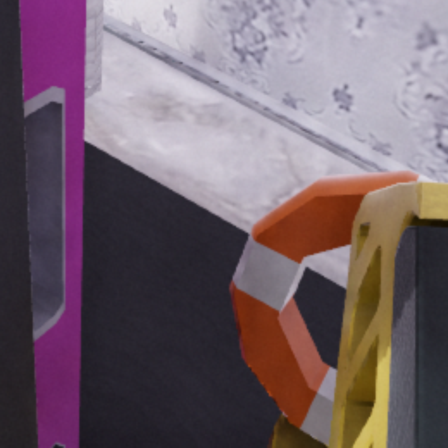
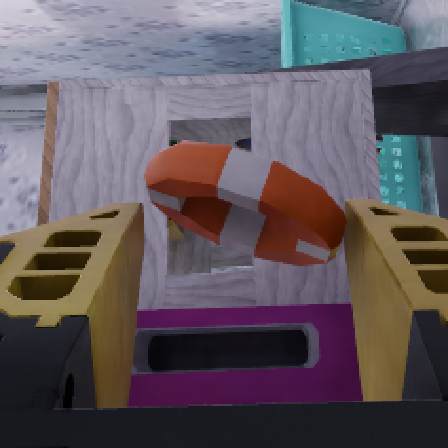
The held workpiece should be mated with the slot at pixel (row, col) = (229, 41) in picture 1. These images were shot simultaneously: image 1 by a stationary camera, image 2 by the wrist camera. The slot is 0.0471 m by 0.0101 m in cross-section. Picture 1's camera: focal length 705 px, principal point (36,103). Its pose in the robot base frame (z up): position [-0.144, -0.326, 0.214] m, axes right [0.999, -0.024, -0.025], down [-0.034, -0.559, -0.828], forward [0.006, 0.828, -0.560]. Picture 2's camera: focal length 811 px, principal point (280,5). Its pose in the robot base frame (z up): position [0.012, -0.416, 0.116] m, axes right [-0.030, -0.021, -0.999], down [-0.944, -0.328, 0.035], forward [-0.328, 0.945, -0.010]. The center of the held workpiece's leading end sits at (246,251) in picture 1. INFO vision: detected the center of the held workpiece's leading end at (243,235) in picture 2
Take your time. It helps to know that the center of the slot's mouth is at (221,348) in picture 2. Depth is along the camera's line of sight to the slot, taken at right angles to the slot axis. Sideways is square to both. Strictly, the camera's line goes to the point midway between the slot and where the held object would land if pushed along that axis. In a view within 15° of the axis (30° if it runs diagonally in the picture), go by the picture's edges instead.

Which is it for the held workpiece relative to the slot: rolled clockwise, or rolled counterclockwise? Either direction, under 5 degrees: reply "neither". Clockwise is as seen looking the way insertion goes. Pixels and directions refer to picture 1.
Clockwise
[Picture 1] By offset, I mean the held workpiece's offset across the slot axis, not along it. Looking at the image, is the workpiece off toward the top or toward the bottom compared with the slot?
It's off toward the top of the image.
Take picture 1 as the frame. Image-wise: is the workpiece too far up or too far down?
Too far up
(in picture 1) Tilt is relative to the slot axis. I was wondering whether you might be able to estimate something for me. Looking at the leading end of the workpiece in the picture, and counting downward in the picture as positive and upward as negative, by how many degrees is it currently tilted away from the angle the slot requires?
+3°
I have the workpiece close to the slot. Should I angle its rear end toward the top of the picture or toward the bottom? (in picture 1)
Bottom
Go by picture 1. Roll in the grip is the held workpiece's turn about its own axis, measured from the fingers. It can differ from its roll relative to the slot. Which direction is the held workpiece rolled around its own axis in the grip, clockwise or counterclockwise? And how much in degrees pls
20 degrees clockwise
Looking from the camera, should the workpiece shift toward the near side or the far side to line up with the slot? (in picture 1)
Near side
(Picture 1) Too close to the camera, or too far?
Too far.
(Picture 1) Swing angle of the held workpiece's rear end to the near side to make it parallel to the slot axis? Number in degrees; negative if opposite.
7
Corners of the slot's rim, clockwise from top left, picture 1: (12,124), (62,94), (63,308), (23,341)
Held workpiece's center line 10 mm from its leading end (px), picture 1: (303,281)
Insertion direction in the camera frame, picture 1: [-0.71, -0.38, 0.60]
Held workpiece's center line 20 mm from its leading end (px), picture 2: (244,210)
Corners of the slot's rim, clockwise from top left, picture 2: (132,331), (308,324), (310,365), (131,372)
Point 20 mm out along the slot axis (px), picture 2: (215,345)
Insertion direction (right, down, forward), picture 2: [0.01, 0.41, 0.91]
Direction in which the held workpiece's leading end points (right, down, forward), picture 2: [-0.05, 0.53, 0.85]
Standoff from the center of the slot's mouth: 0.0233 m
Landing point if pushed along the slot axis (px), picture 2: (247,248)
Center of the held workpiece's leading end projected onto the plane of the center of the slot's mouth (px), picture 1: (136,188)
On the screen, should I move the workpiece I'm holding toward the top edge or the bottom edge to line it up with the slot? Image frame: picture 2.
bottom
